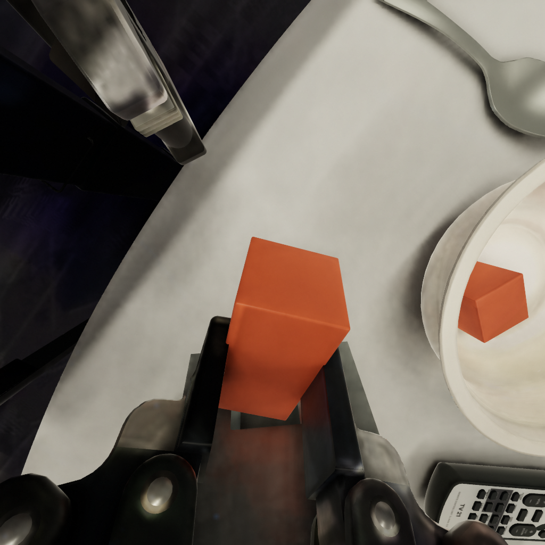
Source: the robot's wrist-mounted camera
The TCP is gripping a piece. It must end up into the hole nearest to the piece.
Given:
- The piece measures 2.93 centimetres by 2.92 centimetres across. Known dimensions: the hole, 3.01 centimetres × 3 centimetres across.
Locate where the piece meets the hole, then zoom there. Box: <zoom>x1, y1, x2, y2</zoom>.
<zoom>90, 230, 350, 490</zoom>
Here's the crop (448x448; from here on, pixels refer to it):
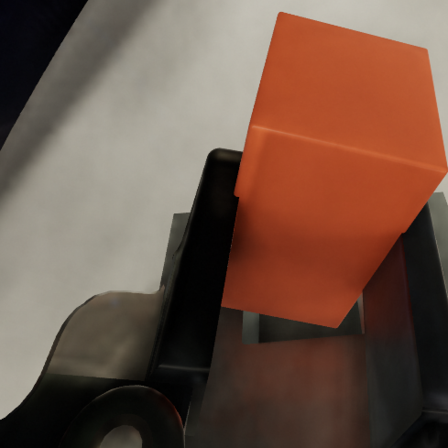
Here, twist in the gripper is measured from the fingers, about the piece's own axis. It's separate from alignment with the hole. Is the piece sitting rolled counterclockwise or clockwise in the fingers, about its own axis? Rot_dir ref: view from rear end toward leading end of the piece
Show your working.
Across its leading end, its midline runs from (224, 243) to (340, 267)
Square in the fingers, that would run from (223, 245) to (340, 264)
So it's rolled about 3° clockwise
Answer: Clockwise
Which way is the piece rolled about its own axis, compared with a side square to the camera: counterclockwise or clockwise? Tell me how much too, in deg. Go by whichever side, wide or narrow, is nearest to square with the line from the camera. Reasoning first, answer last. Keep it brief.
Across its leading end, its midline runs from (224, 243) to (340, 267)
Square to the camera, that would run from (229, 231) to (338, 280)
So it's rolled about 13° counterclockwise
Answer: Counterclockwise, 13 degrees
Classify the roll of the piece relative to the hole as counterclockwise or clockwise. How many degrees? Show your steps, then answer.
Across its leading end, its midline runs from (224, 243) to (340, 267)
Matched to the hole, that would run from (222, 251) to (340, 258)
So it's rolled about 9° clockwise
Answer: Clockwise, 9 degrees
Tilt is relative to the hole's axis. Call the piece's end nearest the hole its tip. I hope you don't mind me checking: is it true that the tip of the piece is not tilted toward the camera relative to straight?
Yes
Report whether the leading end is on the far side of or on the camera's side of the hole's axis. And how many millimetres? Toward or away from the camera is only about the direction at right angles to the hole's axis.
Far side, 2.1 mm
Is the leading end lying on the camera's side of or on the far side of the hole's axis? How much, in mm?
Far side, 2.1 mm
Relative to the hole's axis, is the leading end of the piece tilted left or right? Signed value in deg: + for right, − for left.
-15
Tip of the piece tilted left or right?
Left
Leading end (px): (283, 255)
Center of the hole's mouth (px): (304, 274)
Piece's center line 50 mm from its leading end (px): (338, 119)
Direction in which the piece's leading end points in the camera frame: [-0.24, 0.73, 0.64]
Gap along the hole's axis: 7.0 mm
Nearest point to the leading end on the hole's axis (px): (303, 260)
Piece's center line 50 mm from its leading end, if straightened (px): (260, 104)
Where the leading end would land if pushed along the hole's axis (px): (285, 270)
